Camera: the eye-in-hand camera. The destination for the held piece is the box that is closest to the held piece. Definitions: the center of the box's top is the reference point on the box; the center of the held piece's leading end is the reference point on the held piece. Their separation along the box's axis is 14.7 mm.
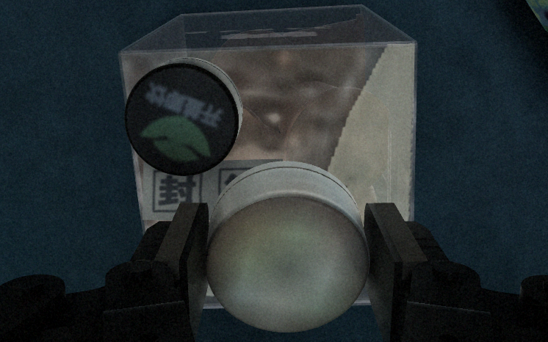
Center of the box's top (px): (275, 187)
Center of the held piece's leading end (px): (285, 229)
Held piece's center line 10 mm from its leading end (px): (286, 249)
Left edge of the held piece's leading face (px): (209, 231)
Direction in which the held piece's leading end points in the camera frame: [-0.01, -0.42, 0.91]
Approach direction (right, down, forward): [0.01, -0.33, 0.94]
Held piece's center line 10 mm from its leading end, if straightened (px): (285, 246)
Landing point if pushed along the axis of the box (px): (284, 207)
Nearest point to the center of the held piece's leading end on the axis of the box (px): (275, 207)

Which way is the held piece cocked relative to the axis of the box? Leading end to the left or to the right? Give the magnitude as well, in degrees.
1 degree left

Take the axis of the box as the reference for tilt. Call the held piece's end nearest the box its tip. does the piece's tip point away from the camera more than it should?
no

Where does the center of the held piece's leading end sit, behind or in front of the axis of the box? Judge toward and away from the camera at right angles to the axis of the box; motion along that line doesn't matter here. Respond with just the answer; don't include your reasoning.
Behind

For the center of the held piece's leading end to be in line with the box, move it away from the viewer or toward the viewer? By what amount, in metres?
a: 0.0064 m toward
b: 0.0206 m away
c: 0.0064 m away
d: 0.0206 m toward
a
